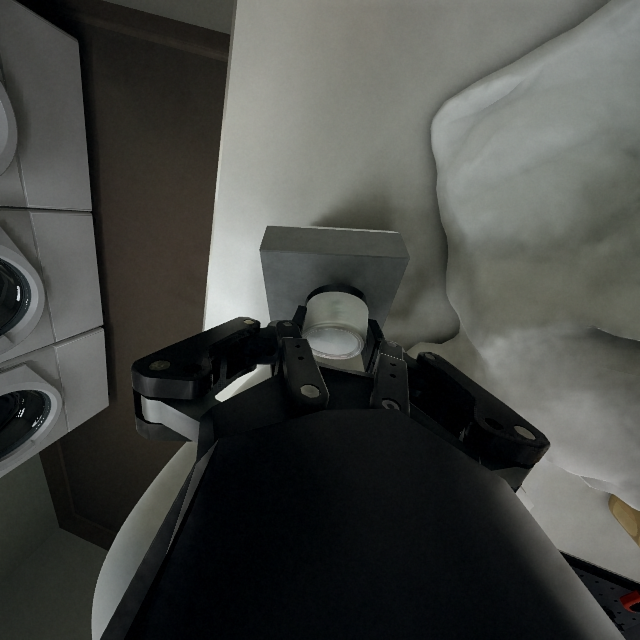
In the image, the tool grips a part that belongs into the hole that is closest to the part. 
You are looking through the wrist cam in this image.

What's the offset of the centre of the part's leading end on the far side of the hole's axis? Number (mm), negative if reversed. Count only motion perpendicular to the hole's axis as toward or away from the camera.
0.5
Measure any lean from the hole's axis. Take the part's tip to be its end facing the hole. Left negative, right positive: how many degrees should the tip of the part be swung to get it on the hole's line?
-7°
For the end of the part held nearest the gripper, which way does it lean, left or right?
left
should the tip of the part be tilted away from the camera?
yes
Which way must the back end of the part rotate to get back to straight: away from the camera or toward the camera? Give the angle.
Toward the camera, 4°
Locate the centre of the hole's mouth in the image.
(335, 307)
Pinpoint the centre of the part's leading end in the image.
(336, 312)
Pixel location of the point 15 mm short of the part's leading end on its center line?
(334, 329)
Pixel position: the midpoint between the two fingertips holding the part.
(333, 324)
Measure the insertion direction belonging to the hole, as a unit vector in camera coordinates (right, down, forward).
[0.01, -0.75, 0.66]
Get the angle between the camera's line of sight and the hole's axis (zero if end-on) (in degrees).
46
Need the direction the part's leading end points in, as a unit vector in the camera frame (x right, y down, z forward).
[0.13, -0.79, 0.59]
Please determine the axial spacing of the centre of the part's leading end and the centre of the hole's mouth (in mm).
4.4
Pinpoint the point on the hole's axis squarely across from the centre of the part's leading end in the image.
(336, 312)
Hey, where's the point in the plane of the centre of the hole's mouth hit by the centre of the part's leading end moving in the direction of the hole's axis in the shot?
(336, 308)
